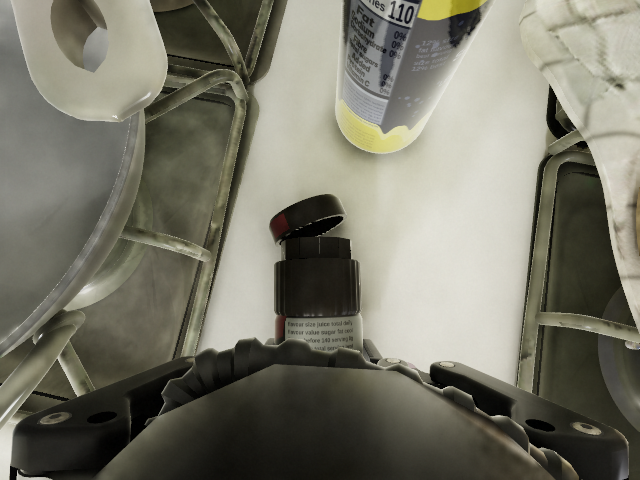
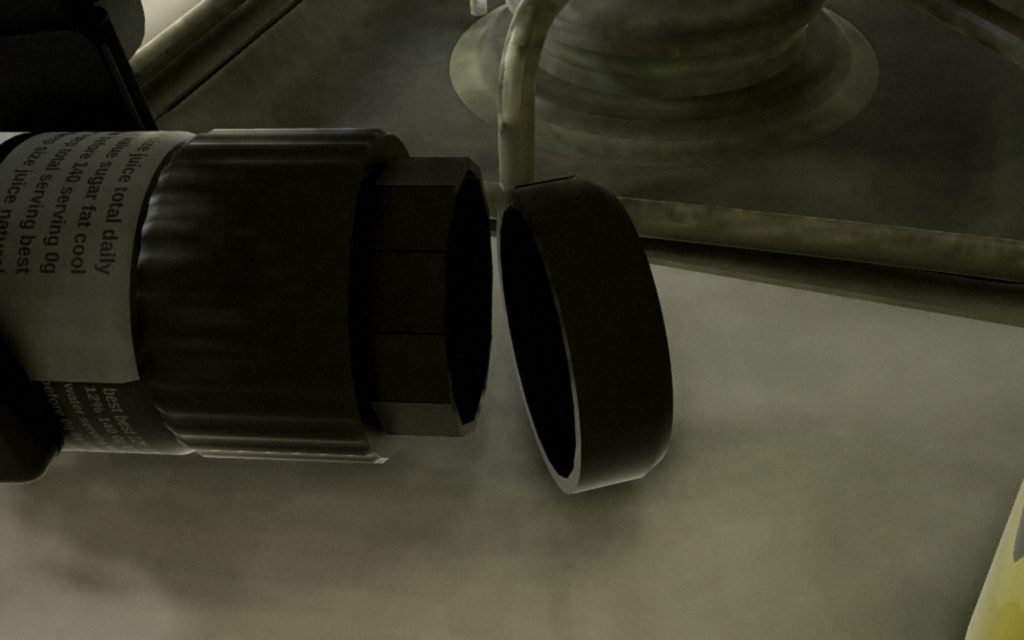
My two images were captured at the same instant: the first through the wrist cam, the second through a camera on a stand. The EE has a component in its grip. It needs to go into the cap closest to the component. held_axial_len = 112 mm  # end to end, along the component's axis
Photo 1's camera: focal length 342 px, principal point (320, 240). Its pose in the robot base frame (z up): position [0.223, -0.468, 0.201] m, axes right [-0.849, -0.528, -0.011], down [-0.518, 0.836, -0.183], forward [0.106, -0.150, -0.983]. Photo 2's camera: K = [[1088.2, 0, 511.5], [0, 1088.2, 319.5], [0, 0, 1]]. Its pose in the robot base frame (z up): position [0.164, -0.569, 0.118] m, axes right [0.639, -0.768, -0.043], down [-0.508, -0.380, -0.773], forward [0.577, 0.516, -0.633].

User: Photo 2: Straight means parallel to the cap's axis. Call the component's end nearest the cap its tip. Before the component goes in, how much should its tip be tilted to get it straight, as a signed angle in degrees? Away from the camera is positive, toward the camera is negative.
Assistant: +18°
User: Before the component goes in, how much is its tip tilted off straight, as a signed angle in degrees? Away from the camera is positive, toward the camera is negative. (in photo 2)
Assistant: -18°
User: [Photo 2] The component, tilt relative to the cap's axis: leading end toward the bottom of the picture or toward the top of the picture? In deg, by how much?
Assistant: 12° down
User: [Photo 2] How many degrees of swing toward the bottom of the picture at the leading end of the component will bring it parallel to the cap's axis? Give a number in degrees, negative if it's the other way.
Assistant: -12
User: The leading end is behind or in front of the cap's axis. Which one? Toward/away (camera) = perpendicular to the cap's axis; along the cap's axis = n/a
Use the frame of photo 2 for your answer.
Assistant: in front
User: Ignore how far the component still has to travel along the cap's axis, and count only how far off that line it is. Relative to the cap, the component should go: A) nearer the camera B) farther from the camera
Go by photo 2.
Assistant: B
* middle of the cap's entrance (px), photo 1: (311, 231)
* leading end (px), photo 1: (316, 242)
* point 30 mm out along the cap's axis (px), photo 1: (333, 283)
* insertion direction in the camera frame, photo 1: [-0.38, -0.91, 0.17]
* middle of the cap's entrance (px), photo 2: (534, 342)
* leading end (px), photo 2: (472, 298)
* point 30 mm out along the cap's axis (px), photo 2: (312, 388)
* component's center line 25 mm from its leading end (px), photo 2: (284, 295)
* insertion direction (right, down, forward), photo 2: [0.97, -0.20, 0.17]
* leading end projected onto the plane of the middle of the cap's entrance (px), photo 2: (531, 286)
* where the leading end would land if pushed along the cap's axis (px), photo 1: (310, 227)
